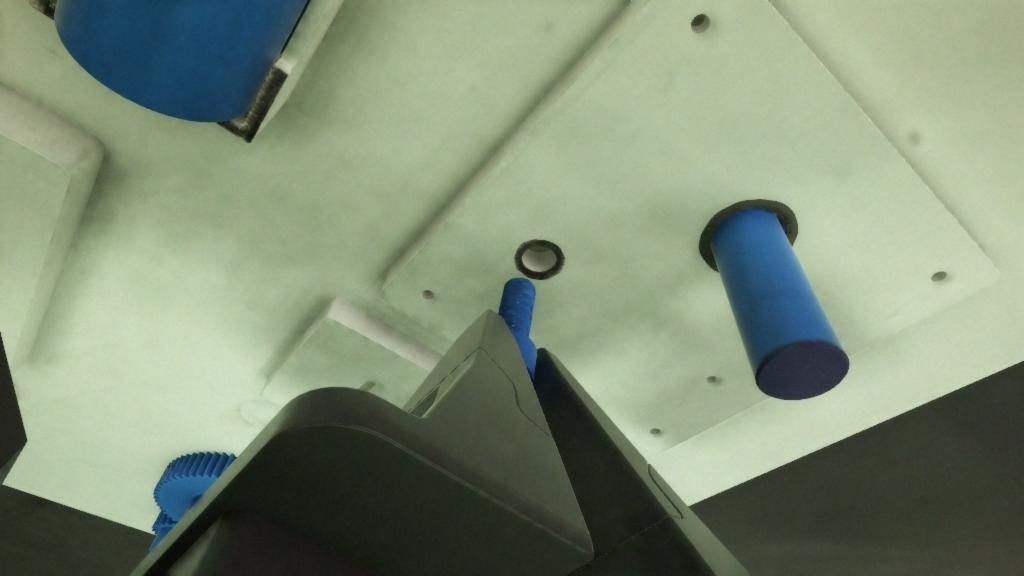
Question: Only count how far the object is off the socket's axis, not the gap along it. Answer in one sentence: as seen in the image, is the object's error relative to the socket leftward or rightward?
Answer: Its error is leftward.
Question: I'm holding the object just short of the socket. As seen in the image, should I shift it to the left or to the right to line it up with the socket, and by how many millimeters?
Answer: To the right, 4 mm
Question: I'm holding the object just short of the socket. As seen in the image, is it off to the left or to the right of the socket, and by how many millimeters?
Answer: To the left, 4 mm
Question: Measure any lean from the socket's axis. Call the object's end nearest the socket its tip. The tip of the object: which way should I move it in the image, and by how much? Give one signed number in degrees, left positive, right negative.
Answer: 4.3°
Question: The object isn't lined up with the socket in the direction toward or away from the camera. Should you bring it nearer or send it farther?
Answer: Nearer
